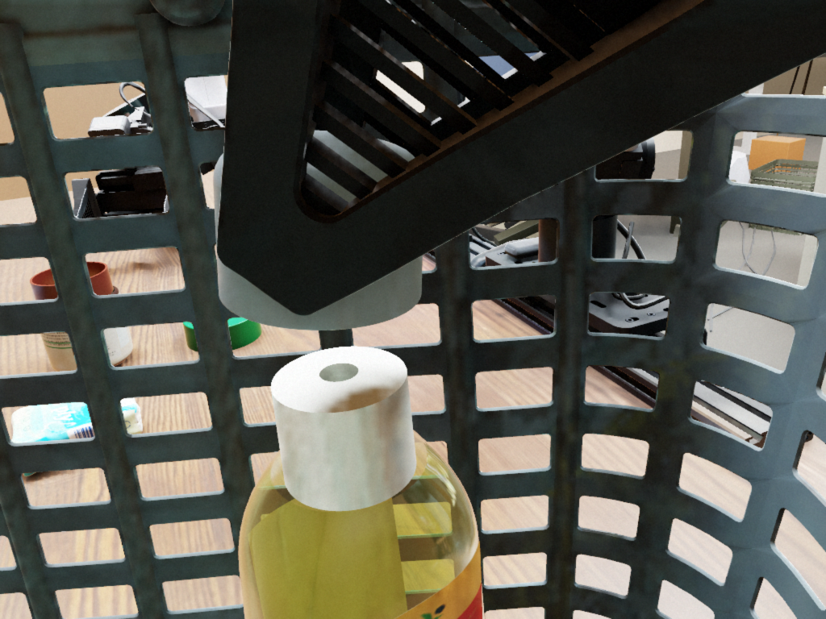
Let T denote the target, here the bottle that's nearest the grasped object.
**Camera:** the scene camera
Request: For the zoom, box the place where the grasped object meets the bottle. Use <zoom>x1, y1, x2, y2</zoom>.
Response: <zoom>30, 119, 530, 619</zoom>
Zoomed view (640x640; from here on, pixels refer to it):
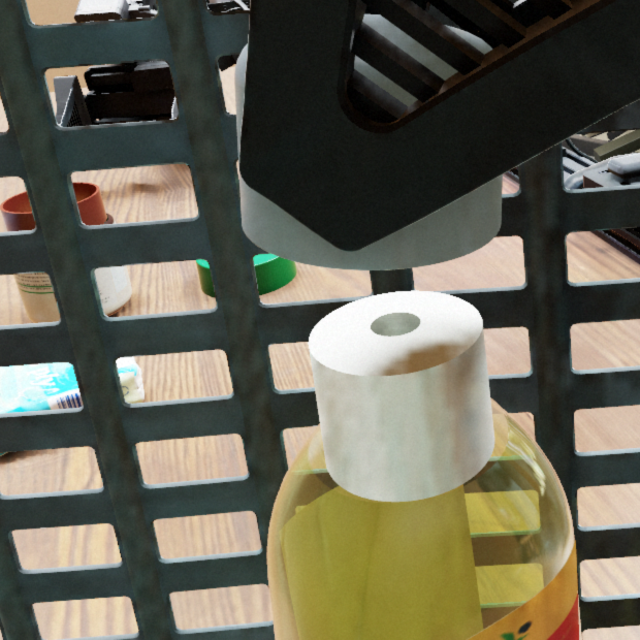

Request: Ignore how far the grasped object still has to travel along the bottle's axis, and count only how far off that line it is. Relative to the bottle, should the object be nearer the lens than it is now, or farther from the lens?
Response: Farther

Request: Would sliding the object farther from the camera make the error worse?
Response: No

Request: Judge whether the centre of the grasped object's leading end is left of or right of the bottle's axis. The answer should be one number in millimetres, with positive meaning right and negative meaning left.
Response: -1

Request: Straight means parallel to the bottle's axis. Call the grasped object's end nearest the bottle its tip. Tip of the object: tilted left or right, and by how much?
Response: Left by 6°

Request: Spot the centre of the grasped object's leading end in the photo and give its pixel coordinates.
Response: (374, 218)

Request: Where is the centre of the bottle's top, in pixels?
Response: (395, 324)

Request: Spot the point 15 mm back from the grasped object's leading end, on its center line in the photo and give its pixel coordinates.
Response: (373, 108)

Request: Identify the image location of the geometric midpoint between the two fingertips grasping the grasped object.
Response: (345, 161)

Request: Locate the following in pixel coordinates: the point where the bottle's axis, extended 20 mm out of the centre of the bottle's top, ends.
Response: (380, 206)

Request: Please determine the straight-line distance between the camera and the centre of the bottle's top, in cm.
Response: 13.3 cm

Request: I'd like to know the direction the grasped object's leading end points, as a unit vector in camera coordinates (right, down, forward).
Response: [-0.05, 0.92, 0.38]

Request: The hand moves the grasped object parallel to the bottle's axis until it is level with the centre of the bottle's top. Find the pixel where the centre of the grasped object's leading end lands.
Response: (393, 365)
